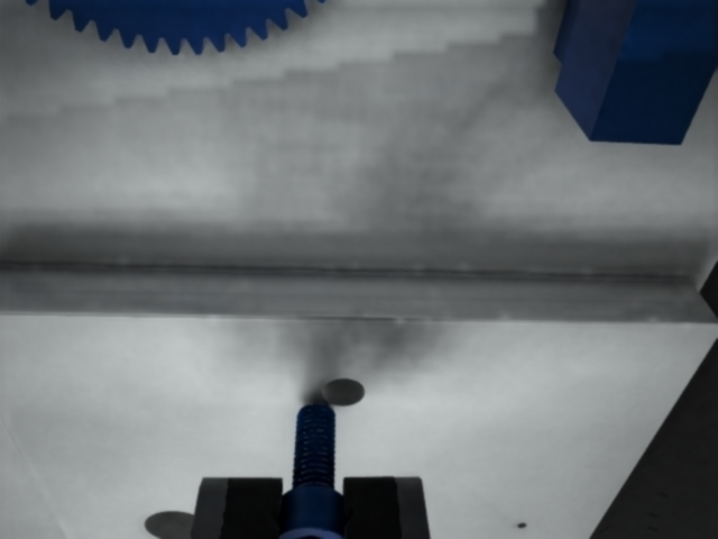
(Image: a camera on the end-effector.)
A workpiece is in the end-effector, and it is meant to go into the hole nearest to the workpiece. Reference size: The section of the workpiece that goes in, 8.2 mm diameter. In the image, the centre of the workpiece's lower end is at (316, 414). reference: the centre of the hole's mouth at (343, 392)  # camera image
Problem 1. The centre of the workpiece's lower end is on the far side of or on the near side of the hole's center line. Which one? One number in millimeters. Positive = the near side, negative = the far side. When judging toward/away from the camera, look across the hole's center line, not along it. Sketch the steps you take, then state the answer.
Leading end at (316, 414), hole at (343, 392)
Gap along the axis ≈ 2.4 mm
Pushed straight in, it lands at (316, 405)
Its miss has a component of 12.0 px to the far side
Scale that way ≈ 2.9 px/mm
Offset = 12.0 / 2.9 = 4.1 mm
So: -4.1
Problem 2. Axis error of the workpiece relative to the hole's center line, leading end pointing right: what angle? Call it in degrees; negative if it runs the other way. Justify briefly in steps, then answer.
Leading end at (316, 414)
20 mm back along its center line: (312, 501)
If it were straight, that would be at (313, 501)
The difference has a component of 0.9 px left
At about 5.31 px/mm, that's 0.9 / 5.31 = 0.2 mm
Its back end leans asin(0.2 / 20) = 1° that way, so its leading end points right
So: 1
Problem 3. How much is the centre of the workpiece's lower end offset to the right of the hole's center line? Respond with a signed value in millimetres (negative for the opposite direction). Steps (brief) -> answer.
Leading end at (316, 414), hole at (343, 392)
Gap along the axis ≈ 2.4 mm
Pushed straight in, it lands at (316, 405)
Its miss has a component of 27.0 px left
Scale that way ≈ 4.63 px/mm
Offset = 27.0 / 4.63 = 5.8 mm
So: -5.8
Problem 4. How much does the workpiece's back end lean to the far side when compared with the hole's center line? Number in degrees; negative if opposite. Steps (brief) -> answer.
Leading end at (316, 414)
20 mm back along its center line: (312, 501)
If it were straight, that would be at (313, 501)
The difference has a component of 0.6 px to the near side
At about 2.73 px/mm, that's 0.6 / 2.73 = 0.2 mm
Its back end leans asin(0.2 / 20) = 1° that way, so its leading end points to the far side
So: -1
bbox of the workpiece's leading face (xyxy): [296, 401, 335, 425]
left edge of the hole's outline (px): (322, 393)
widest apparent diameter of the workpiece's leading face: 39 px
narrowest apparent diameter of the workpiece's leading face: 24 px
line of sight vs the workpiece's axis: 53°
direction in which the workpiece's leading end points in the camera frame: [-0.02, -0.63, 0.77]
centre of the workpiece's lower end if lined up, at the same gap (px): (343, 402)
